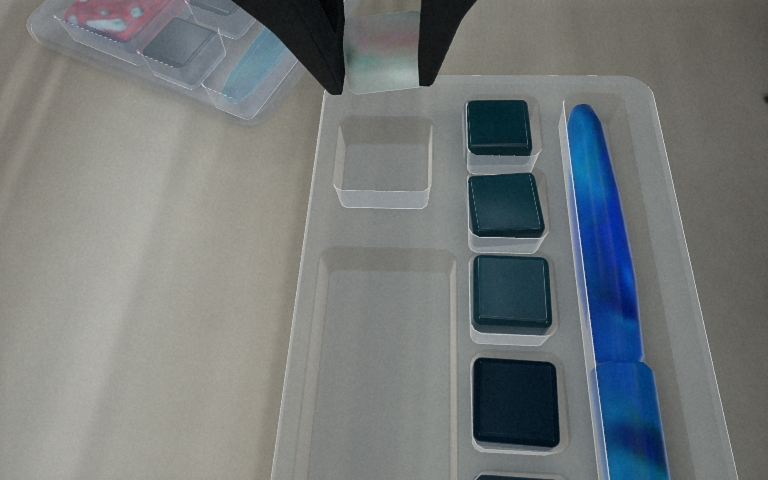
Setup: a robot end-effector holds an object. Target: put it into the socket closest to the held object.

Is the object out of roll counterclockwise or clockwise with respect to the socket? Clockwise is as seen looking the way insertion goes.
counterclockwise
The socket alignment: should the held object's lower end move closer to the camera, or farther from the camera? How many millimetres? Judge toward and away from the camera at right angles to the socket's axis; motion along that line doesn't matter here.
closer, 4.1 mm
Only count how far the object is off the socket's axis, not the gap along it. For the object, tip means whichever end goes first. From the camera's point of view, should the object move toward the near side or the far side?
Toward the near side.
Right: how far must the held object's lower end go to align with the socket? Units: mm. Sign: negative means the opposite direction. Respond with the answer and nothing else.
-2.8
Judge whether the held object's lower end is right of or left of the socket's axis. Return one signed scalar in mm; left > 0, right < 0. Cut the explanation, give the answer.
-2.8
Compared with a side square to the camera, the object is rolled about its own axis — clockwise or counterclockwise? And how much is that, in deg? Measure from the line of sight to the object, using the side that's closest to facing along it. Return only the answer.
counterclockwise, 3°
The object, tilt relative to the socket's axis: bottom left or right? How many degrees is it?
0°
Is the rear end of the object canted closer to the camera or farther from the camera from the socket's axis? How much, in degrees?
farther, 1°
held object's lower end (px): [387, 67]
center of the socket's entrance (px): [383, 152]
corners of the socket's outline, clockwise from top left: [339, 116], [433, 117], [431, 191], [330, 189]
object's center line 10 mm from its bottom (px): [385, 36]
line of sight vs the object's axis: 46°
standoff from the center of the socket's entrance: 30.1 mm
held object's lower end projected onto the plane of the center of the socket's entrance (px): [392, 140]
